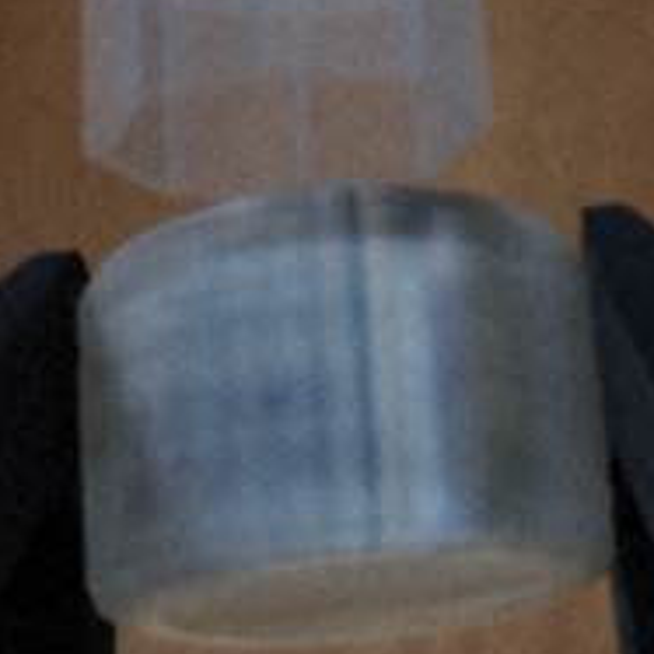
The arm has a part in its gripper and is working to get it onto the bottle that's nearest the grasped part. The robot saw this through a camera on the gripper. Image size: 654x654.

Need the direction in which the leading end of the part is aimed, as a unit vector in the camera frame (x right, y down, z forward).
[-0.09, -0.92, 0.39]
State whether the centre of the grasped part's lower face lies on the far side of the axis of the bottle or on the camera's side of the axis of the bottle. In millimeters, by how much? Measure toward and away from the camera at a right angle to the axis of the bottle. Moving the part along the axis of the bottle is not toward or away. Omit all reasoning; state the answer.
Far side, 0.1 mm
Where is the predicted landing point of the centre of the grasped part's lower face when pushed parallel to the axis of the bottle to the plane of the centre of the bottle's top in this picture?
x=328, y=140
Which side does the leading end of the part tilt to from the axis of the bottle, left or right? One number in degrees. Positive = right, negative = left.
-1
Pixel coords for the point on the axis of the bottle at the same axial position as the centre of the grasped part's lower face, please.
x=294, y=269
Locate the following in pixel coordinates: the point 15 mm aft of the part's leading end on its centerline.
x=352, y=523
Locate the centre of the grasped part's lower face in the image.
x=335, y=267
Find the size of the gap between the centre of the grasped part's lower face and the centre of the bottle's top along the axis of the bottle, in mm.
7.8 mm
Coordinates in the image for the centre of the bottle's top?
x=288, y=142
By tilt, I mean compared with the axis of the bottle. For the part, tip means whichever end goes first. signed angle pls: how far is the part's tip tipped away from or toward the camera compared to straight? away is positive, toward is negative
+4°
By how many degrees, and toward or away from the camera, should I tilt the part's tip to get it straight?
4 degrees, toward the camera.
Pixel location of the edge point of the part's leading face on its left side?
x=98, y=283
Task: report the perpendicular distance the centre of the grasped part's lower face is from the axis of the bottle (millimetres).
2.4 mm
